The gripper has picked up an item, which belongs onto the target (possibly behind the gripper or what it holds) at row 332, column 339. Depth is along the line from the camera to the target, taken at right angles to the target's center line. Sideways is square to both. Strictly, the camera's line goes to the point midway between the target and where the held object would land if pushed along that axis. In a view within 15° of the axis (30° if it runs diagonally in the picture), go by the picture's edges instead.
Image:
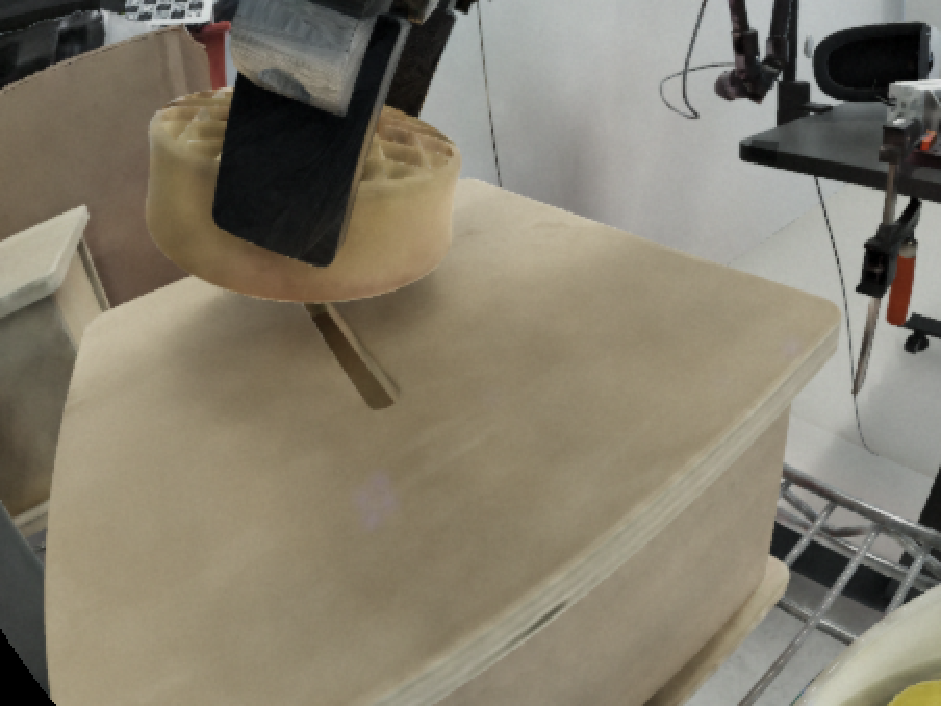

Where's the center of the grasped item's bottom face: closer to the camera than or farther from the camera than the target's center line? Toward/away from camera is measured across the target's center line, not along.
farther

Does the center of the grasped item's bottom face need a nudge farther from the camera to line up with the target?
no

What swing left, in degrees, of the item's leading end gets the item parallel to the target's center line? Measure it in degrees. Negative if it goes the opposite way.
-19

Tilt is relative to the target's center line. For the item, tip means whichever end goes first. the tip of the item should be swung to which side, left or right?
right
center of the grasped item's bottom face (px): [298, 219]
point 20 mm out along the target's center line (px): [311, 246]
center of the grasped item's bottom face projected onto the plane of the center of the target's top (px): [323, 299]
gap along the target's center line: 21 mm
